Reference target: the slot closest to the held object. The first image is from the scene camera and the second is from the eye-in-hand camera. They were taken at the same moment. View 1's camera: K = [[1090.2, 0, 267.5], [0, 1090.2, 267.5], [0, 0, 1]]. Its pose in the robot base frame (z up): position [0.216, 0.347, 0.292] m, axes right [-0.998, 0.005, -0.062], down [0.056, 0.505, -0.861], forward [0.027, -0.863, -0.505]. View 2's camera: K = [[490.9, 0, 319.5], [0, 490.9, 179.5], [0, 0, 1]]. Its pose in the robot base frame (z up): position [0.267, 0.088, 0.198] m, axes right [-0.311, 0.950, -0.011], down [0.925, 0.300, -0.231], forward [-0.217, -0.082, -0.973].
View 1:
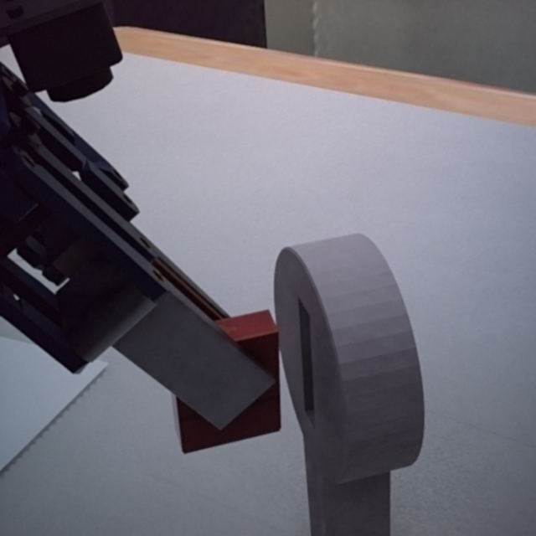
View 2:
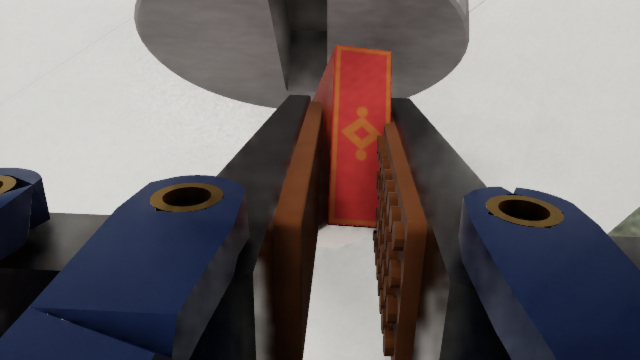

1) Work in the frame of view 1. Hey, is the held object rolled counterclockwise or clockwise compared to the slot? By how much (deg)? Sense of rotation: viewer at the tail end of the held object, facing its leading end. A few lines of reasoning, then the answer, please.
Across its leading end, its midline runs from [270, 360] to [280, 384]
Matched to the slot, that would run from [270, 362] to [280, 381]
So it's rolled about 10° clockwise
Answer: 10° clockwise

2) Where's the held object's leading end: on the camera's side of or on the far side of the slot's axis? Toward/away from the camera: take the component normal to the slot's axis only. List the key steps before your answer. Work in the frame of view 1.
View 1: leading end at [275, 372], slot at [306, 364]
View 2: leading end at [339, 93], slot at [302, 53]
Let g be the gap along the axis, d the offset away from view 1's camera, and s the offset downward in view 1
s ≈ 0.1 mm
In view 1 it looks 9.8 mm out along the axis: 0.98 g + 0.22 d = 9.8
In view 2 it looks 8.4 mm across the axis (right is positive): -0.76 d + 0.65 s = 8.4
Solving: g = 12.5 mm, d = -11.0 mm
Answer: Camera's side
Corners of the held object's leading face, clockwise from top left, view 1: [269, 308], [279, 331], [281, 431], [272, 408]
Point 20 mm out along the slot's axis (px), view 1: [245, 378]
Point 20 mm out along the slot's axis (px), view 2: [298, 133]
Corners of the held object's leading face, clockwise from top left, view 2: [335, 43], [392, 50], [342, 126], [302, 122]
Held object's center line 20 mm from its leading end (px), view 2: [335, 182]
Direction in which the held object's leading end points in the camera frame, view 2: [0.05, -0.97, 0.22]
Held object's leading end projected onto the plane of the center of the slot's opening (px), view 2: [341, 41]
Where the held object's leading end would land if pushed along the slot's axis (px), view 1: [314, 363]
